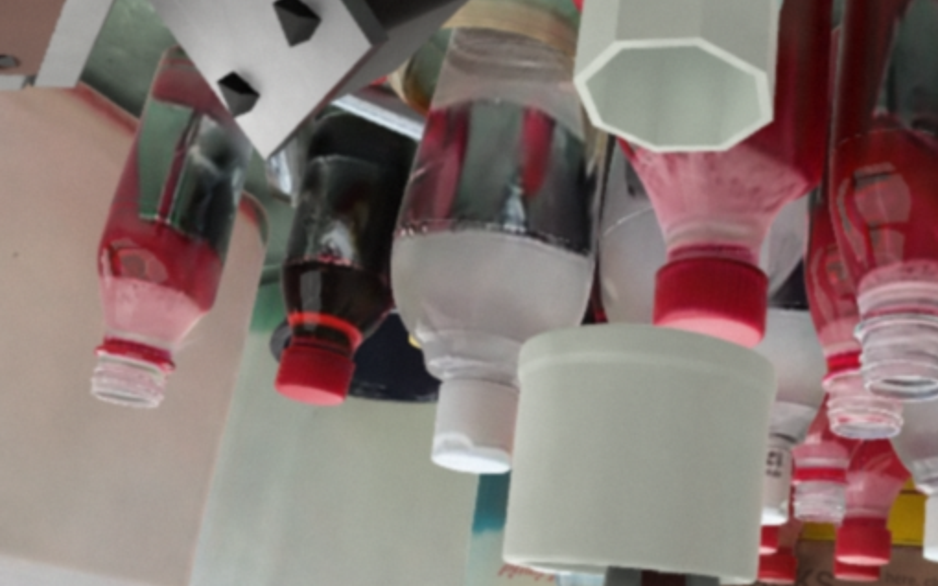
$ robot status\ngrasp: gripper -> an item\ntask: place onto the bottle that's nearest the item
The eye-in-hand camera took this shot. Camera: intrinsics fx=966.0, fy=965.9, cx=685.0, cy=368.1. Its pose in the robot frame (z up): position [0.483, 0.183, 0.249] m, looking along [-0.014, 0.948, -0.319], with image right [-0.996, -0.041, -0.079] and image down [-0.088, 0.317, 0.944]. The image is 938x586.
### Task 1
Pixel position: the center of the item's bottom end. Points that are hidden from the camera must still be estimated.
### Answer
(650, 356)

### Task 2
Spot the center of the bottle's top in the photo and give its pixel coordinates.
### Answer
(674, 100)

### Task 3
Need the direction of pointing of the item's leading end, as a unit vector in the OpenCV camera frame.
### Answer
[0.08, -0.96, 0.26]

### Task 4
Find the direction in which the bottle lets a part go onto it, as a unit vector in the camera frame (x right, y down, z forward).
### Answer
[0.08, -0.94, 0.32]

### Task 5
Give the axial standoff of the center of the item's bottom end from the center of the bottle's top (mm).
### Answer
32

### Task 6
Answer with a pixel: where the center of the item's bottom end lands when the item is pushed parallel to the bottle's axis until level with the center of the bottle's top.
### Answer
(672, 127)

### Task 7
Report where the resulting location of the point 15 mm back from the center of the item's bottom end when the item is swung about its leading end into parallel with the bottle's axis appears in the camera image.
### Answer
(638, 477)

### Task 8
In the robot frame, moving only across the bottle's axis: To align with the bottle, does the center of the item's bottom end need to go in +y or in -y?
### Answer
-y

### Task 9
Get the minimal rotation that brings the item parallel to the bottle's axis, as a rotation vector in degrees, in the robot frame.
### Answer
[4, 0, 0]

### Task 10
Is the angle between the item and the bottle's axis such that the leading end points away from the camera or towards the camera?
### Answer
towards

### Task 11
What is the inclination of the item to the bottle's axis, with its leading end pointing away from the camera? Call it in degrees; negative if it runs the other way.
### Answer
-4

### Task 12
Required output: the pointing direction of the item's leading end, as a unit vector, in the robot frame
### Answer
[0.00, -0.06, -1.00]

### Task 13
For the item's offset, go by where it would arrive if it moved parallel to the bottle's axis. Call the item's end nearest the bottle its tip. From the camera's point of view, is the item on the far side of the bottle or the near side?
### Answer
The far side

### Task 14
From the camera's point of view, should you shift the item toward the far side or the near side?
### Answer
The near side
